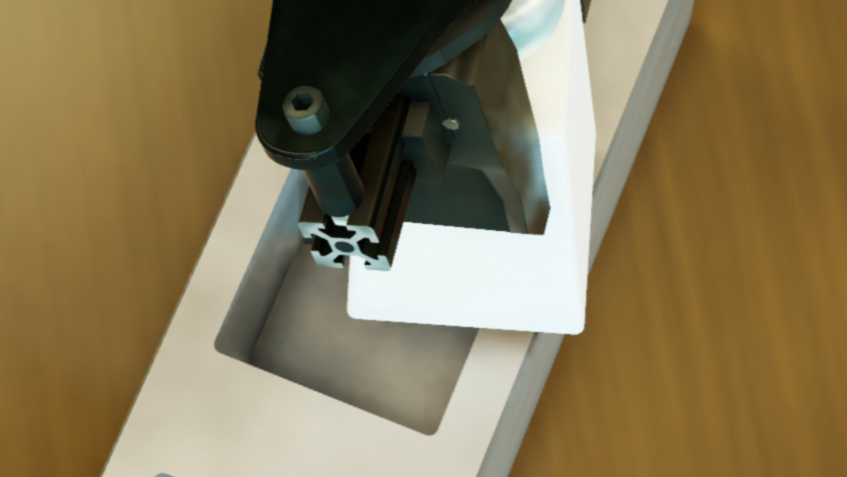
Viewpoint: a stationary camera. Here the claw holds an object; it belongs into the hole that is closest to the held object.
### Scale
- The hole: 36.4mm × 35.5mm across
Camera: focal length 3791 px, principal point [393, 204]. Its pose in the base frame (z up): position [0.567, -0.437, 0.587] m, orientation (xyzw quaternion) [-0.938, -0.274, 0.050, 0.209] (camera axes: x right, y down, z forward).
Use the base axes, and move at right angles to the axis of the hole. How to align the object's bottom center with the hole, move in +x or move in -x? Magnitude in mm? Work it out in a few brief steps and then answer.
Move right ≈ -15.1 mm, along [0.88, 0.48, 0.00]
Move away from the camera ≈ -10.4 mm, along [-0.48, 0.88, 0.00]
x: -15.1 × 0.88 + -10.4 × -0.48 = -8.3 mm
Answer: -x, 8.3 mm

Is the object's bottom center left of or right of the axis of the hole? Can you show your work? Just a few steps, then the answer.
Bottom at [473, 224], hole at [366, 290]
Gap along the axis ≈ 3.1 mm
Pushed straight in, it lands at [472, 232]
Its miss has a component of 102.1 px right
Scale that way ≈ 6.74 px/mm
Offset = 102.1 / 6.74 = 15.1 mm
Answer: right

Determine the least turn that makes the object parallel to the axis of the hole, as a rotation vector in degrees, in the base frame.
[1, 5, 0]

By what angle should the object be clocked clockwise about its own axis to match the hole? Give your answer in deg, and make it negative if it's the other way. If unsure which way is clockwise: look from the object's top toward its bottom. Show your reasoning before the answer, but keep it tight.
Across its bottom, its midline runs from [356, 218] to [590, 229]
Matched to the hole, that would run from [364, 189] to [583, 259]
So it's rolled about 17° counterclockwise
Answer: 17

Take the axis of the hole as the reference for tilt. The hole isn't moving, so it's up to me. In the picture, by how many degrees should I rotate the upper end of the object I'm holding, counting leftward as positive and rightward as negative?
-4°

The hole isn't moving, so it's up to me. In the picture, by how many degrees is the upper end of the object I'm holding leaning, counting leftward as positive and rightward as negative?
4°

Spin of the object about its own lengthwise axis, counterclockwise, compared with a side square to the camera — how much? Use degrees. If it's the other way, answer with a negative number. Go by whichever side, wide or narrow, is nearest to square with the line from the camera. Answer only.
-7

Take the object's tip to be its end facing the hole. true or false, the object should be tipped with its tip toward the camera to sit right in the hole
false

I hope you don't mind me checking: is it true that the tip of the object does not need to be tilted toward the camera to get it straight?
Yes

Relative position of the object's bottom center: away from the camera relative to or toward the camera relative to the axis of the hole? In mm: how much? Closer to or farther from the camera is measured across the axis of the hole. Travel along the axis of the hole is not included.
away, 10.4 mm

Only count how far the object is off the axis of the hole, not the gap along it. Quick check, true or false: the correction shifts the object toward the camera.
True

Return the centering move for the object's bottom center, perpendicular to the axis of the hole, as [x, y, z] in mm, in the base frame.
[-8.3, -16.4, 0.0]

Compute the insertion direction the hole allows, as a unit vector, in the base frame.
[0.00, 0.00, -1.00]
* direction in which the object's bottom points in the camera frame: [0.05, 0.47, 0.88]
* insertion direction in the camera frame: [-0.02, 0.42, 0.91]
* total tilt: 5°
